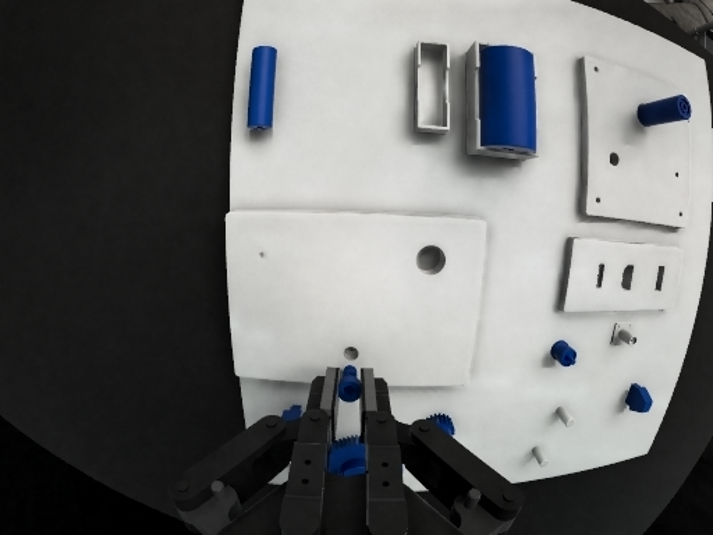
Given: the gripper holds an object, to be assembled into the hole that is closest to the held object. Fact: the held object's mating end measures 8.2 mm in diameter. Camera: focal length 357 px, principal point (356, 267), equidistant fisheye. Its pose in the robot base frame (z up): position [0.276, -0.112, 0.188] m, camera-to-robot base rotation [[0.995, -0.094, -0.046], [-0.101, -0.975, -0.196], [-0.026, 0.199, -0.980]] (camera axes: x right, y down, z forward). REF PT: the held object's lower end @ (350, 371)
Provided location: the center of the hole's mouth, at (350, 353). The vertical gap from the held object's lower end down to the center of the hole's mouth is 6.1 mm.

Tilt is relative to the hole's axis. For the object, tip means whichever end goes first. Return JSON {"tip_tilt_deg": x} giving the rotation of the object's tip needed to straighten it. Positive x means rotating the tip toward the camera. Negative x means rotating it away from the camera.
{"tip_tilt_deg": 5}

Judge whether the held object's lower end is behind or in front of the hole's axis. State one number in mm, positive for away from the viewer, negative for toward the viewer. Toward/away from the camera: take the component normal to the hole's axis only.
+8.7

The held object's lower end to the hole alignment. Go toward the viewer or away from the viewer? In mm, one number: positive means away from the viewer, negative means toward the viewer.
-8.7

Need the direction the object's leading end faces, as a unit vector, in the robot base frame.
[-0.04, -0.09, -1.00]

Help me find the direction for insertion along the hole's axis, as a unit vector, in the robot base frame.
[0.00, 0.00, -1.00]

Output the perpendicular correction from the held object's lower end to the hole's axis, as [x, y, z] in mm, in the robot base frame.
[1.1, 8.7, 0.0]

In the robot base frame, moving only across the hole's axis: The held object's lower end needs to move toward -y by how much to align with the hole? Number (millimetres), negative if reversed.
-8.7
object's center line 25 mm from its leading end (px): (349, 389)
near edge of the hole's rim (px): (351, 347)
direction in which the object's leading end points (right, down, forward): [-0.01, -0.11, 0.99]
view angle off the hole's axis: 25°
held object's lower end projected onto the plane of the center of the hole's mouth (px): (350, 366)
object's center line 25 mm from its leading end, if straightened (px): (348, 393)
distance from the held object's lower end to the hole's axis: 8.7 mm
